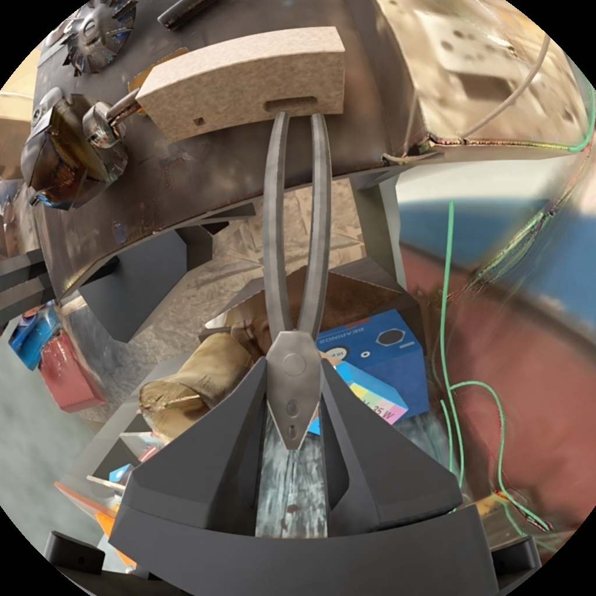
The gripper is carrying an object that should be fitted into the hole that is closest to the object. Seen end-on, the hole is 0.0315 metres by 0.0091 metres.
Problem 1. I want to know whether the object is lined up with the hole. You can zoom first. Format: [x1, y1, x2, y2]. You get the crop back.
[130, 60, 410, 340]
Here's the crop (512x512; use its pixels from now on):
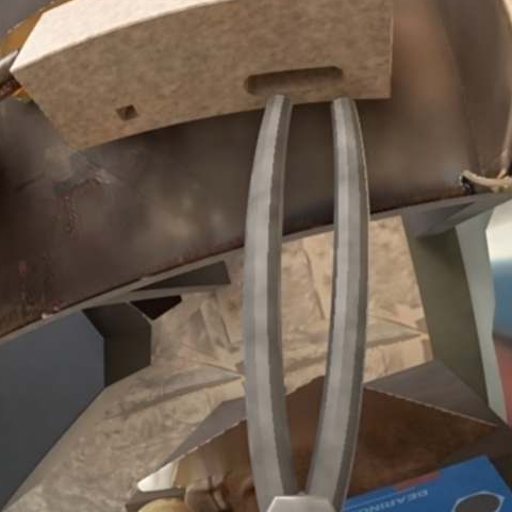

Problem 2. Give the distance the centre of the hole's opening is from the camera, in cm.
15.3 cm

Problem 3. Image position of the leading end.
(311,102)

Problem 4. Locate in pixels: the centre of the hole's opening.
(294,80)

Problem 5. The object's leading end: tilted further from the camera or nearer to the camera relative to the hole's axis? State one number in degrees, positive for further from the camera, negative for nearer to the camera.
-7

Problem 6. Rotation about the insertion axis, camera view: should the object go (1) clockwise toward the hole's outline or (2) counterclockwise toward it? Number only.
2

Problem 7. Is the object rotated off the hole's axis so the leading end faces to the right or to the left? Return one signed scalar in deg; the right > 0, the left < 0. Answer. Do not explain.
4

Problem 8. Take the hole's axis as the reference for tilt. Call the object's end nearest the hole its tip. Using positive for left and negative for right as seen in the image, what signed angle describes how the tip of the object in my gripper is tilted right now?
-4°

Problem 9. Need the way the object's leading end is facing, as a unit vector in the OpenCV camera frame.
[0.03, -1.00, 0.01]

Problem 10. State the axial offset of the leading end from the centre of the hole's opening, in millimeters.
11.4

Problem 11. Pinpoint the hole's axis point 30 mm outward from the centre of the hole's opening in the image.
(296,145)

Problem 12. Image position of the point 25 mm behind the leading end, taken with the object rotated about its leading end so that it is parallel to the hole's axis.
(315,161)

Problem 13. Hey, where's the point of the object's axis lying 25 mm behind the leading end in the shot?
(309,168)

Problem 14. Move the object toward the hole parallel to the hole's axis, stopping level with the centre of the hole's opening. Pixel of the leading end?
(310,80)

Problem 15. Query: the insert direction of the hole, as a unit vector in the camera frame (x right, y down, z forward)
[-0.03, -0.99, 0.13]
